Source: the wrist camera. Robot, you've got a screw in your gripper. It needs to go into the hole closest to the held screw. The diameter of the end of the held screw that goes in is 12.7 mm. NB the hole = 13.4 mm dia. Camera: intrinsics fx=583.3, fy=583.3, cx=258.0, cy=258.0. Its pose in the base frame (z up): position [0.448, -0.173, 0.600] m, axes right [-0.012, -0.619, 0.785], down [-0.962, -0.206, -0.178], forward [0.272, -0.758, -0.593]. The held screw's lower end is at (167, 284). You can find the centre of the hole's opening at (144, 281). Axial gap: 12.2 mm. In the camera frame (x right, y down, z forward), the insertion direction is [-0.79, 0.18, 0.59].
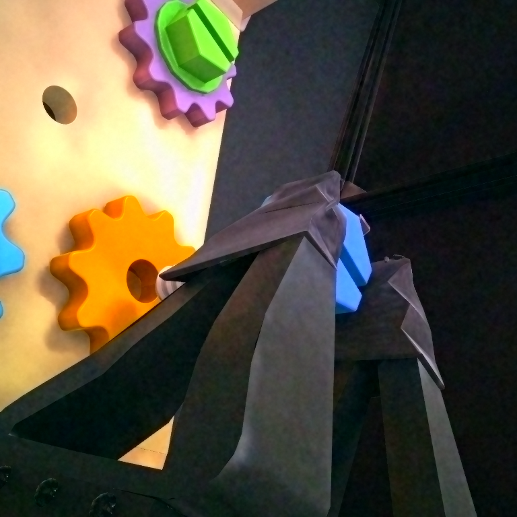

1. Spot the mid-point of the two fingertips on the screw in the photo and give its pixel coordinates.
(361, 219)
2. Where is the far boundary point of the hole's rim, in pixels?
(160, 277)
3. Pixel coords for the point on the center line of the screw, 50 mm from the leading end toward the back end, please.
(309, 257)
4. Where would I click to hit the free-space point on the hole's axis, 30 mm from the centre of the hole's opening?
(216, 264)
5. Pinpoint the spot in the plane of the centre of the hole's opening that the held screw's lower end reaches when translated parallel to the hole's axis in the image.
(139, 290)
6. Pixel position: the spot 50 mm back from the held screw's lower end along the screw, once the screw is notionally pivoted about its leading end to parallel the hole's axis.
(311, 253)
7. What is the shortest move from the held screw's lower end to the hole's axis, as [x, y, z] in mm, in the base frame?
[3.3, -1.7, 0.0]
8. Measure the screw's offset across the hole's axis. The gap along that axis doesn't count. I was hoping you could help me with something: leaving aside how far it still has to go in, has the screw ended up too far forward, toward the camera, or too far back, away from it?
forward
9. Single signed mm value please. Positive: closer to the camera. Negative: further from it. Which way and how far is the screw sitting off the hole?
3
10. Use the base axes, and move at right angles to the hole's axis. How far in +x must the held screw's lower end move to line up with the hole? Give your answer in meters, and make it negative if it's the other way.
0.003
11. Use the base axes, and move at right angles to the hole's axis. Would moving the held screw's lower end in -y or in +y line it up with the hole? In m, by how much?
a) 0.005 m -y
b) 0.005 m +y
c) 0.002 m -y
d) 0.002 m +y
c
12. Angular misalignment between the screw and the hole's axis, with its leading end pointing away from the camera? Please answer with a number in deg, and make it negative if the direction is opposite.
2
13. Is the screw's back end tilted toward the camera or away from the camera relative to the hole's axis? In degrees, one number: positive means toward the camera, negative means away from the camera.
2
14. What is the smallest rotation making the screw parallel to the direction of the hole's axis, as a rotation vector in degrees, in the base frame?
[1, 1, 0]
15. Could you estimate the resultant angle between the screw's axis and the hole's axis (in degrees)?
2 degrees
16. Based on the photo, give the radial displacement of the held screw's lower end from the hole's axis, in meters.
0.004 m
